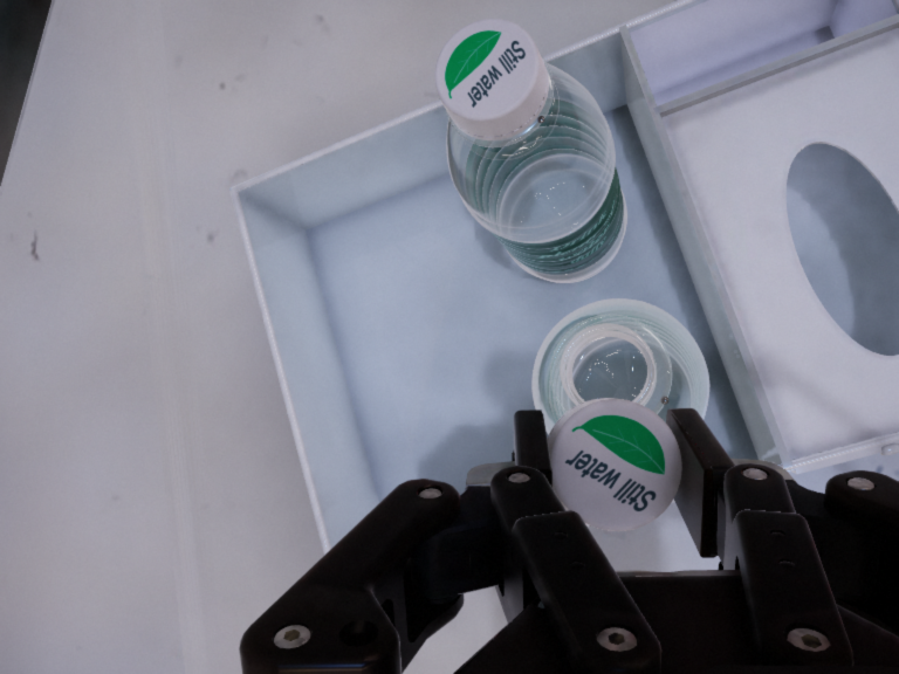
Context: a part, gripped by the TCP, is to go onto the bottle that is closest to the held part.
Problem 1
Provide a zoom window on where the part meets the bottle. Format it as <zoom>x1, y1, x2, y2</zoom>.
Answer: <zoom>370, 220, 780, 630</zoom>
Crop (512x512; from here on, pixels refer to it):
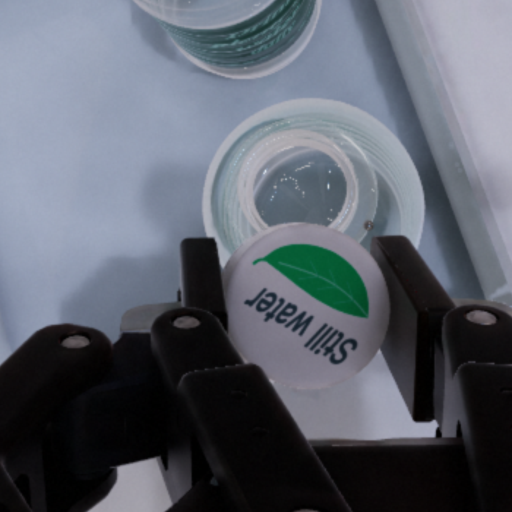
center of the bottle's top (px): (295, 186)
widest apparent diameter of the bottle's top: 120 px
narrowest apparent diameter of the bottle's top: 117 px
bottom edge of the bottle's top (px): (297, 246)
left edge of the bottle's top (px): (236, 188)
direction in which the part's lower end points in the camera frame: [0.04, 0.11, 0.99]
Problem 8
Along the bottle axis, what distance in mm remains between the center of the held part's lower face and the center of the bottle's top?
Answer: Hard to tell when looking along the axis: roughly 1 to 23 mm. A look from the side would settle it.
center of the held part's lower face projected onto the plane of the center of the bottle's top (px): (297, 301)
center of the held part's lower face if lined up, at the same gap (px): (293, 184)
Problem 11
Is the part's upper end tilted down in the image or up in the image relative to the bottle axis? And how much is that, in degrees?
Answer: down, 1 degree
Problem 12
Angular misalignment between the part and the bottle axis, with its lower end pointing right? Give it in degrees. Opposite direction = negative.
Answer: -12
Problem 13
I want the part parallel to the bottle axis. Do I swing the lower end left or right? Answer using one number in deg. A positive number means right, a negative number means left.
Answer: 12
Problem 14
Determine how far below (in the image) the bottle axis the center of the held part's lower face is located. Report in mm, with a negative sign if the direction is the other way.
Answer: 24.5
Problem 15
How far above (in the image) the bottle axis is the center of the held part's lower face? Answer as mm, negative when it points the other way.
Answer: -24.5
